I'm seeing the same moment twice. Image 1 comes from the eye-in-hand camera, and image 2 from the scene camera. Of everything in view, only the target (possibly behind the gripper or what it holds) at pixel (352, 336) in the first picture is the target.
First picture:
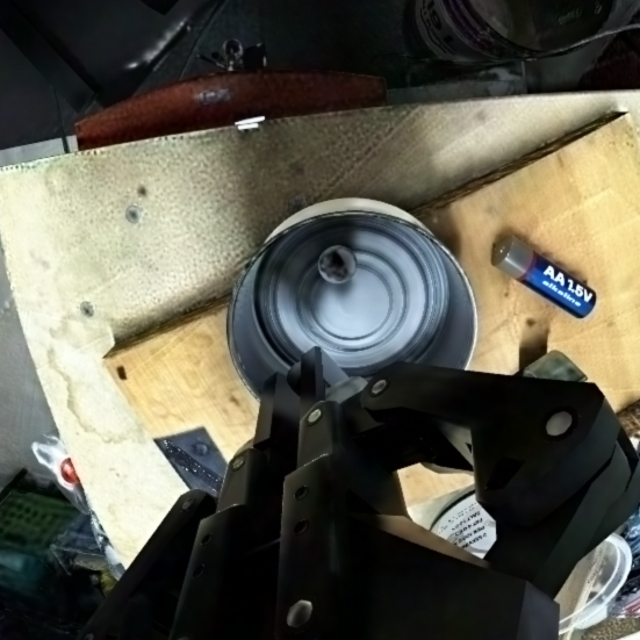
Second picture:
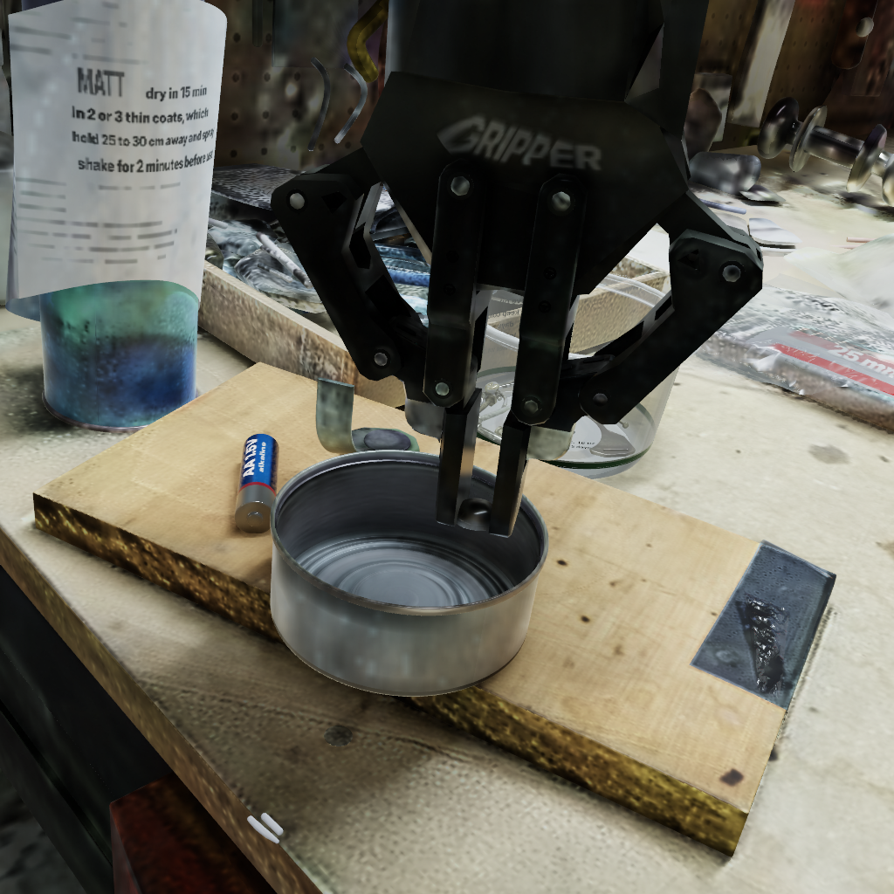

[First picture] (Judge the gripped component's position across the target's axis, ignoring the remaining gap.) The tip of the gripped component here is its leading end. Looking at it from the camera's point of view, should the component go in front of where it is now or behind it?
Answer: front

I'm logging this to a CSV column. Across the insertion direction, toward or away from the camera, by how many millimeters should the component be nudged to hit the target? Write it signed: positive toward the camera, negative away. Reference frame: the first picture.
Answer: 13.3

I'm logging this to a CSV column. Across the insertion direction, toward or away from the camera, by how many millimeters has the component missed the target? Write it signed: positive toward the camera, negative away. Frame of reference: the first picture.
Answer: -13.3

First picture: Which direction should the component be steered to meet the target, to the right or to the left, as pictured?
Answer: It should be steered to the right.

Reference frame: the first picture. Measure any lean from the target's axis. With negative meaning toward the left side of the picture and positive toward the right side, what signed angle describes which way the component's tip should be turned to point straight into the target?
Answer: +3.4°
